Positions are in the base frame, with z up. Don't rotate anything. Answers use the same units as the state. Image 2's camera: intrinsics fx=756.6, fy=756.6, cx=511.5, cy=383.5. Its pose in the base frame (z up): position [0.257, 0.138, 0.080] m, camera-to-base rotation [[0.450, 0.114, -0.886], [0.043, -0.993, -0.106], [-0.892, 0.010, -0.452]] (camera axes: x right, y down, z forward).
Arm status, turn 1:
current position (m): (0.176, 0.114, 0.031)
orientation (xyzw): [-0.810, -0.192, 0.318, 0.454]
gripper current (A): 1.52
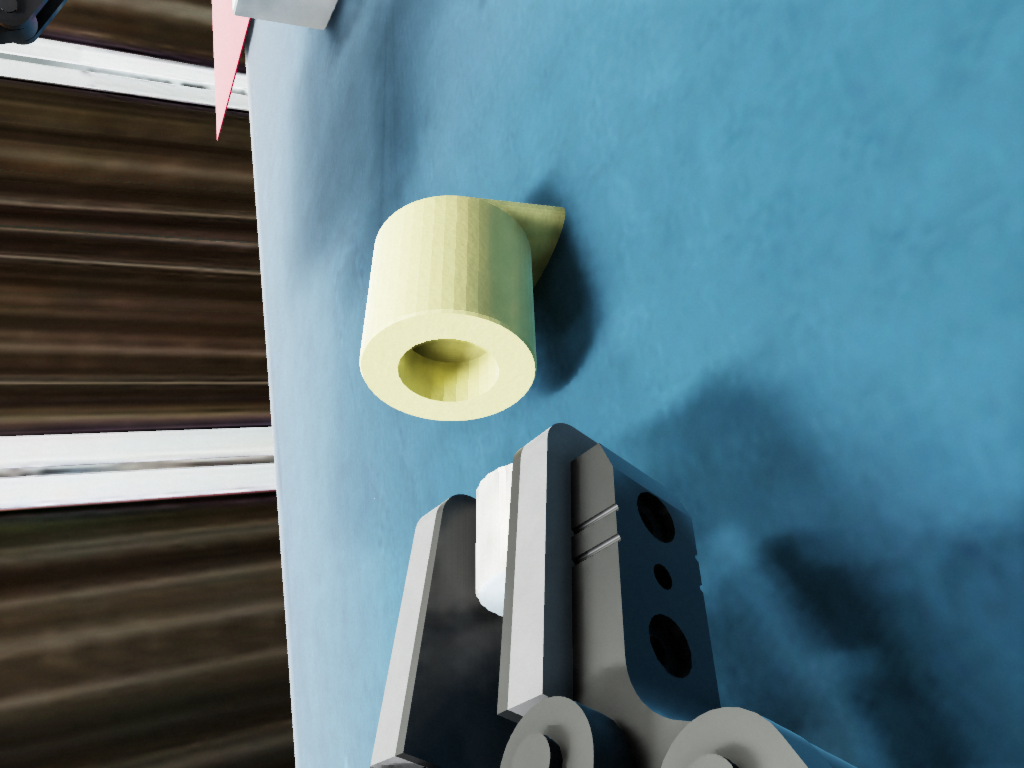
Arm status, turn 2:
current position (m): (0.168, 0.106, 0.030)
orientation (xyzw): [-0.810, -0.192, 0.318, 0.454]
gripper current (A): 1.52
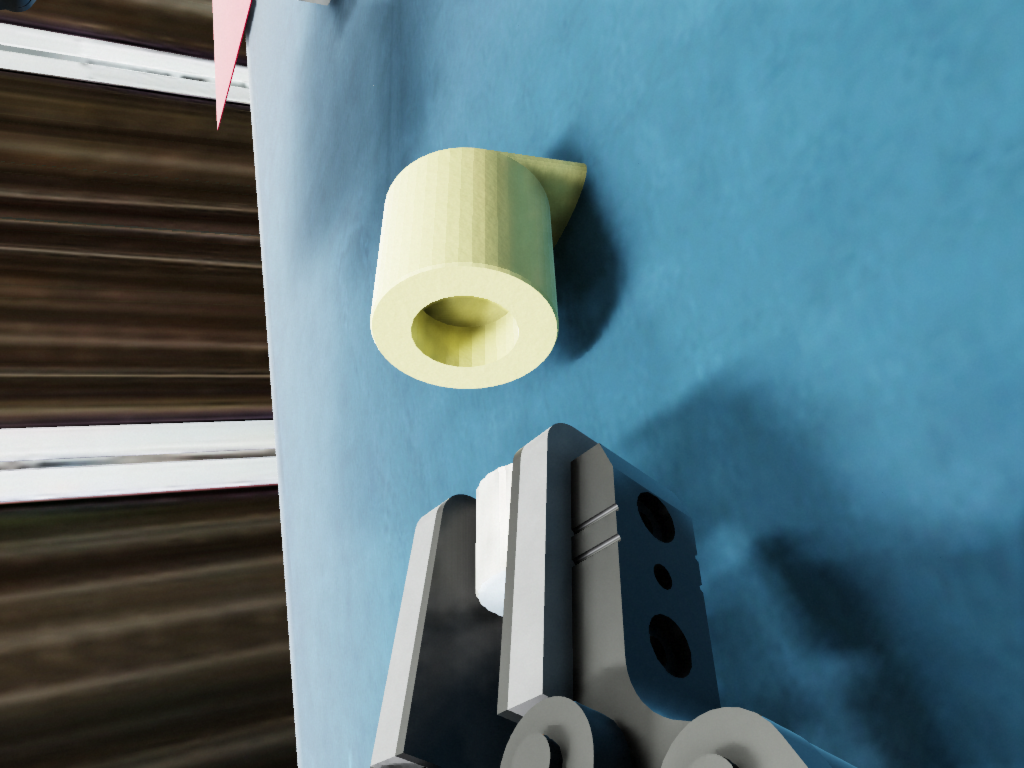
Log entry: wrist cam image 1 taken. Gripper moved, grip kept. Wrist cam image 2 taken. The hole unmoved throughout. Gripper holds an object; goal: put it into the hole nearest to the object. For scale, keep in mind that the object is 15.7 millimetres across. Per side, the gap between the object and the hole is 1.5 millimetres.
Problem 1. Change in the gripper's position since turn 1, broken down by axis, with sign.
(-0.008, -0.008, -0.001)
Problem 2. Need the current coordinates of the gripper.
(0.168, 0.106, 0.030)
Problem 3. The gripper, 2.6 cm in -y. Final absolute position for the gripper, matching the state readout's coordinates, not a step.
(0.168, 0.080, 0.030)
